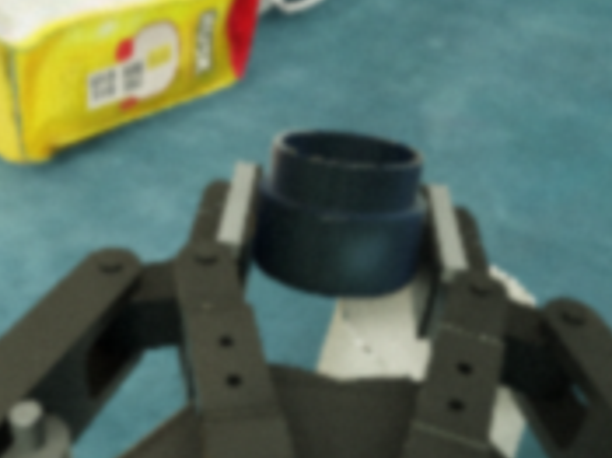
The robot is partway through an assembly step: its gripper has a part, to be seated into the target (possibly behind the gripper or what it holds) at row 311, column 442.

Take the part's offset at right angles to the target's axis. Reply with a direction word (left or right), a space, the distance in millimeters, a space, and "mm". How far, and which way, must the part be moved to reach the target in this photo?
right 30 mm
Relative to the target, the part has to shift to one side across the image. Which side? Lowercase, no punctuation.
right
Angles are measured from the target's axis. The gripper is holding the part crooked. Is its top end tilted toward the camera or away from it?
away
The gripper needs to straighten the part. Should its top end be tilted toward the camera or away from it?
toward
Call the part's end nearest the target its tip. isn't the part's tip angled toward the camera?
yes
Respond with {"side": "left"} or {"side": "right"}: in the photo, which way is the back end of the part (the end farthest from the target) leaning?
{"side": "left"}
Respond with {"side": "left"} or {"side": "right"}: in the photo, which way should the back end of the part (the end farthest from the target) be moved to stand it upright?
{"side": "right"}
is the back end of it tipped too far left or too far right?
left
